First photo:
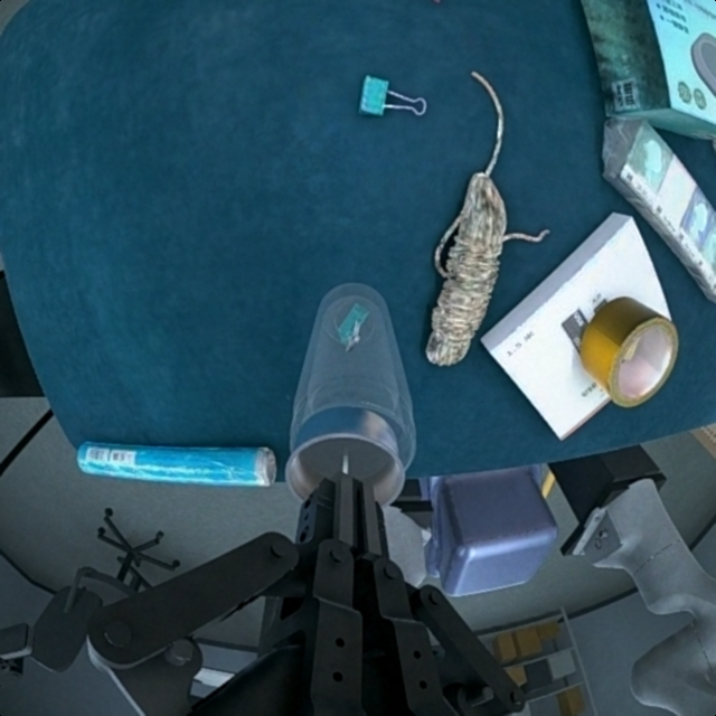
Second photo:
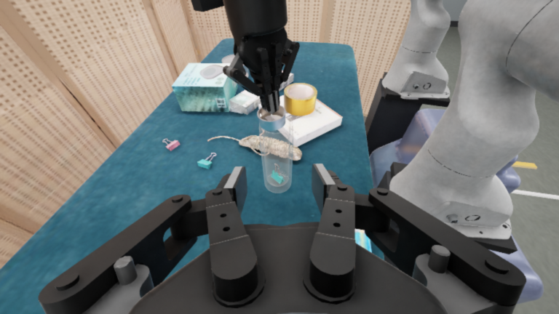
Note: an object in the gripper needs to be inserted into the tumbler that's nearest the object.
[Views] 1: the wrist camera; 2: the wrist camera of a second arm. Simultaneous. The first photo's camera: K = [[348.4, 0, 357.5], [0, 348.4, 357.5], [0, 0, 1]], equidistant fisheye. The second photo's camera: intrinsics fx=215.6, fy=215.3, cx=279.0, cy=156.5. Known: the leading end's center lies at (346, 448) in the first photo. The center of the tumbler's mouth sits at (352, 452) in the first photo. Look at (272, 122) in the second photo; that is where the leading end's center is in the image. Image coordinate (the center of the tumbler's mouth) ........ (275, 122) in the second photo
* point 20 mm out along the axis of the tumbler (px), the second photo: (275, 113)
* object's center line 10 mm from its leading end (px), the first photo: (345, 462)
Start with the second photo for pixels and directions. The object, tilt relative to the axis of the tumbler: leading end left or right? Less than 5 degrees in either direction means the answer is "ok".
ok
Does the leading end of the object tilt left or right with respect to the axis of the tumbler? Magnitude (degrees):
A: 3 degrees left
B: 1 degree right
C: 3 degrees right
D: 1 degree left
C
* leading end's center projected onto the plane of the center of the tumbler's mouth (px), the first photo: (346, 444)
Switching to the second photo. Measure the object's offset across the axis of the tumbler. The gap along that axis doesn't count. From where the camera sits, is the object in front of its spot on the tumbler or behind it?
in front
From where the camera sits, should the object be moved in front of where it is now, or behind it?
behind
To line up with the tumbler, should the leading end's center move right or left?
right
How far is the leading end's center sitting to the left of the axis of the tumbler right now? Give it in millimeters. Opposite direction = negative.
+6.0
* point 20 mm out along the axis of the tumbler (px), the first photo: (353, 483)
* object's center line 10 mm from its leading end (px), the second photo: (272, 117)
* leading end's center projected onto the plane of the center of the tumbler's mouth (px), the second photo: (272, 123)
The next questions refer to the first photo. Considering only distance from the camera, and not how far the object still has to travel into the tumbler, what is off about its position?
It is too close to the camera
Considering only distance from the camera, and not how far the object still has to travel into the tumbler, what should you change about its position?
Move it farther from the camera
